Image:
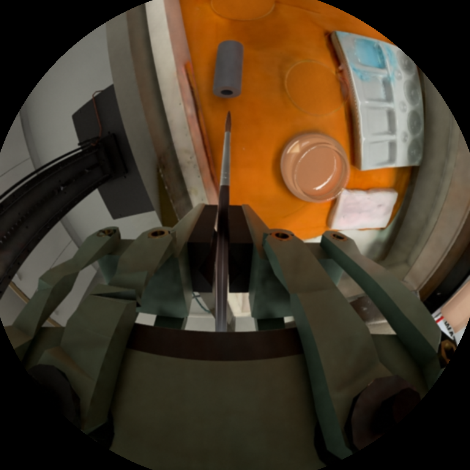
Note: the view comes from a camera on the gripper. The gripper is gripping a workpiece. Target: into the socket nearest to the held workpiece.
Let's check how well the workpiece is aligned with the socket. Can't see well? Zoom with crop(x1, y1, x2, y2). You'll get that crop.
crop(180, 60, 280, 160)
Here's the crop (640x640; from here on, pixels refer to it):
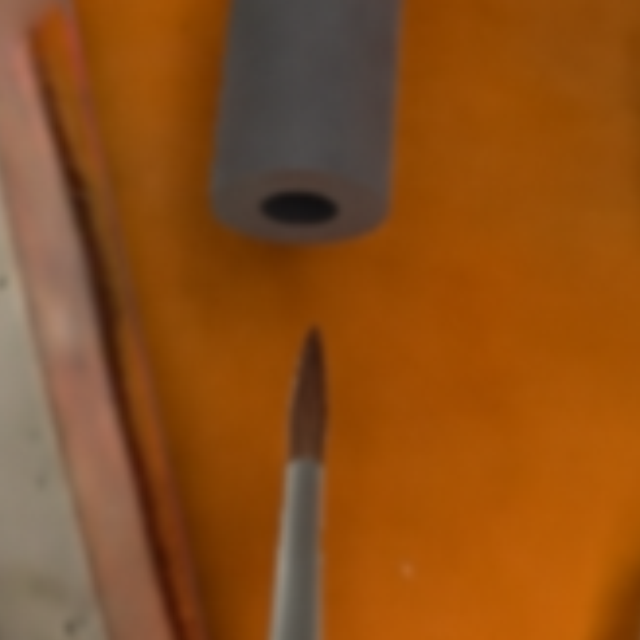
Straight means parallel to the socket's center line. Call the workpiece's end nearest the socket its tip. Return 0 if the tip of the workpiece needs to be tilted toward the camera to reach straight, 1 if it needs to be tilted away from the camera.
0
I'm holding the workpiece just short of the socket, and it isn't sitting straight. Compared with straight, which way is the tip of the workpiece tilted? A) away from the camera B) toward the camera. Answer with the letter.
A
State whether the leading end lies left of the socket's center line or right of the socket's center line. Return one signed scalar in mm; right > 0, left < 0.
2.6
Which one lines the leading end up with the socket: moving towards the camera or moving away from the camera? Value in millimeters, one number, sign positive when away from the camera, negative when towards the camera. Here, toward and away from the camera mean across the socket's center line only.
3.7
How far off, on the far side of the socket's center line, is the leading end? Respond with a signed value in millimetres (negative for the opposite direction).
-3.7
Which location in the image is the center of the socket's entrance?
(299, 208)
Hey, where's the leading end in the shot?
(314, 325)
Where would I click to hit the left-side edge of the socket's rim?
(258, 207)
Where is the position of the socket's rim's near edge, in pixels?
(299, 191)
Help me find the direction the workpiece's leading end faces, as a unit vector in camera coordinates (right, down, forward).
[0.04, -0.99, -0.11]
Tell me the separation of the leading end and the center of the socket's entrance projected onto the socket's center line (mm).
17.1 mm
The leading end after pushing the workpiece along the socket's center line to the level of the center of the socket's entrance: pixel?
(323, 196)
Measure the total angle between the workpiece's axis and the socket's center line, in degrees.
13°
